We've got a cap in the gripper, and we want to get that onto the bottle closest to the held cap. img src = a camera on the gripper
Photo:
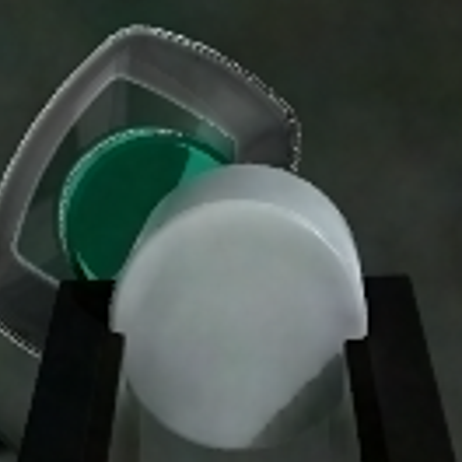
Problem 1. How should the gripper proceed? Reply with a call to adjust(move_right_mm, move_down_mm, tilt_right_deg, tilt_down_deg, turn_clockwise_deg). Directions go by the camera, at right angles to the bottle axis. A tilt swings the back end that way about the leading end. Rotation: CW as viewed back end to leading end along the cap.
adjust(-8.1, -4.5, 11, -8, 0)
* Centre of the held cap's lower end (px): [246, 275]
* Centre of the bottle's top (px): [162, 229]
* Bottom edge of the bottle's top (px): [162, 326]
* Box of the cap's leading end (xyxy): [132, 163, 359, 385]
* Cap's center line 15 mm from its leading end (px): [239, 318]
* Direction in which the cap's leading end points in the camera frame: [-0.01, -0.11, 0.99]
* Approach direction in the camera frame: [-0.21, 0.03, 0.98]

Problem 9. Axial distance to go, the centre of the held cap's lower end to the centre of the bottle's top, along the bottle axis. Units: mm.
Unclear when looking along the axis: probably 0 to 14 mm. A look from the side would settle it.
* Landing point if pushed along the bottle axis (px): [238, 269]
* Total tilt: 14°
